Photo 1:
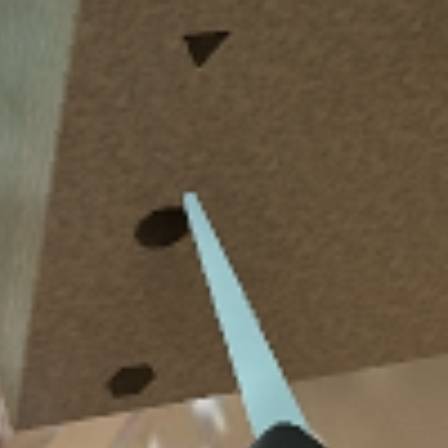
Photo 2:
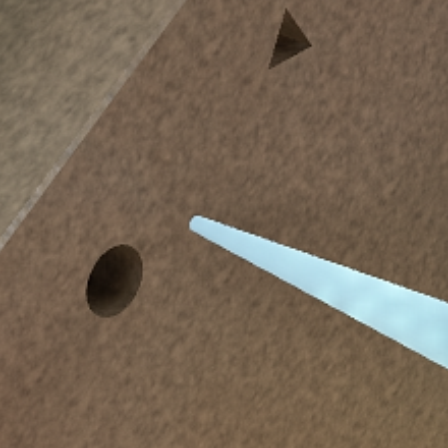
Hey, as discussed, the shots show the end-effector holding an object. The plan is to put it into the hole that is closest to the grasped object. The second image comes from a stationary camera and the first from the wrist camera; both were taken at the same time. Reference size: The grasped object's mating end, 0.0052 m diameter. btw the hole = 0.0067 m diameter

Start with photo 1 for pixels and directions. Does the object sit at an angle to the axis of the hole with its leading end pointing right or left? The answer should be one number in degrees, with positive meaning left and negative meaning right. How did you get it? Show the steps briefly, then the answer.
Leading end at (189, 197)
20 mm back along its center line: (250, 354)
If it were straight, that would be at (250, 353)
The difference has a component of 0.5 px left
At about 10.54 px/mm, that's 0.5 / 10.54 = 0.0 mm
Its rear end leans asin(0.0 / 20) = 0° that way
=> 0

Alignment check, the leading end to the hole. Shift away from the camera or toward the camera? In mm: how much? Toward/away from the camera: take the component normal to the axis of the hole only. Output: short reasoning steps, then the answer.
Photo 1: leading end at (189, 197), hole at (163, 228)
Photo 2: leading end at (195, 223), hole at (114, 281)
Let g be the gap along the axis, d the offset away from photo 1's camera, and s the offset to the right in photo 1
s ≈ 3.7 mm
In photo 1 it looks -2.0 mm out along the axis: 0.79 g + 0.61 d - 0.01 s = -2.0
In photo 2 it looks -7.5 mm across the axis (down is positive): 0.99 d - 0.11 s = -7.5
Solving: g = 3.0 mm, d = -7.2 mm
=> Away, 7.2 mm

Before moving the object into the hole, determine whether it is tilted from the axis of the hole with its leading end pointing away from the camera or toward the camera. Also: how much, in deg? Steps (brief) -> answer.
If it were straight, the object would be seen about 52° from end-on
It's seen about 52° from end-on
Its rear end leans 52 - 52 = 0°
=> 0°

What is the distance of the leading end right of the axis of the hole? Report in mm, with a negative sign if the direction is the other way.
3.7
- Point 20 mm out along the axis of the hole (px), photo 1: (219, 381)
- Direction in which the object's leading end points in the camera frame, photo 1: [-0.31, -0.58, 0.75]
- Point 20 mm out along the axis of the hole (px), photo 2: (283, 361)
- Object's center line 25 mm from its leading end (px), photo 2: (415, 321)
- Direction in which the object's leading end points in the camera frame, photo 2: [-0.67, -0.30, 0.68]
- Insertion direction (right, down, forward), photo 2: [-0.67, -0.30, 0.68]
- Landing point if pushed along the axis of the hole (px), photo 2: (171, 212)
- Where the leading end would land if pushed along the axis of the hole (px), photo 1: (181, 176)
